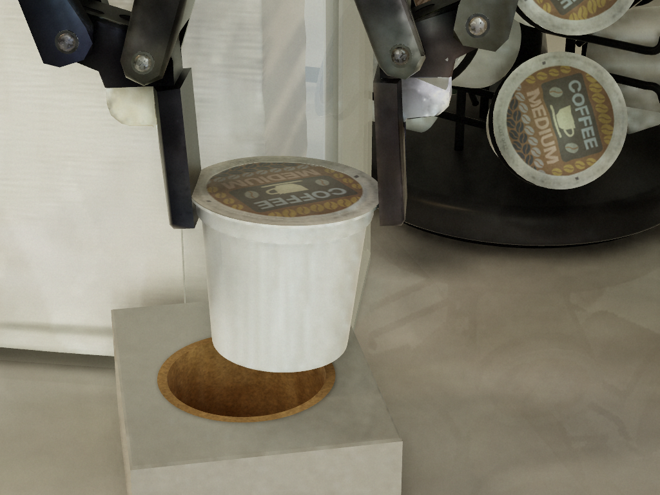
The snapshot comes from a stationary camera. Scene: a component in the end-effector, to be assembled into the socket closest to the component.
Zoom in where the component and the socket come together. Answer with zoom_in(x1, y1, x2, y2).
zoom_in(70, 90, 450, 470)
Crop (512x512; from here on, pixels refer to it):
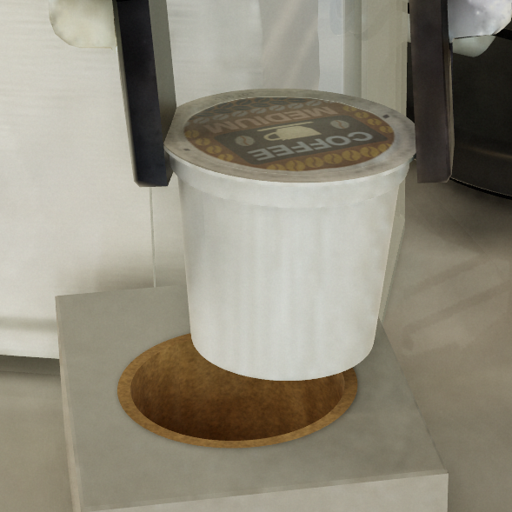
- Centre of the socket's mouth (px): [237, 384]
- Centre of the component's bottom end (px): [282, 340]
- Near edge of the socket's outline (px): [237, 440]
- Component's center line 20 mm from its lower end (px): [285, 249]
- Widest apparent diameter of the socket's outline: 214 px
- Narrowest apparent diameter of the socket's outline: 107 px
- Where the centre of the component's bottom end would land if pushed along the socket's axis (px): [283, 379]
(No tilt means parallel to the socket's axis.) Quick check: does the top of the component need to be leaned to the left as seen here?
Yes.
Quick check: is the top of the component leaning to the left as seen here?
No.
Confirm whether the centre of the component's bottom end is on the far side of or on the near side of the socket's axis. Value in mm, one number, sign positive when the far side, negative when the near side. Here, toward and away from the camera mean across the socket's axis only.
1
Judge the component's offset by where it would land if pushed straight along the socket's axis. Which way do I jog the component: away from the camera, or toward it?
toward
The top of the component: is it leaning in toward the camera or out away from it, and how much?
Out away from the camera, 2 degrees
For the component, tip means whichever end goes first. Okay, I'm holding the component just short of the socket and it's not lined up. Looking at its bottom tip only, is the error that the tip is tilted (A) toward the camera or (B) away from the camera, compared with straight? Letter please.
A
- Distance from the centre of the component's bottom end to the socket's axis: 9 mm
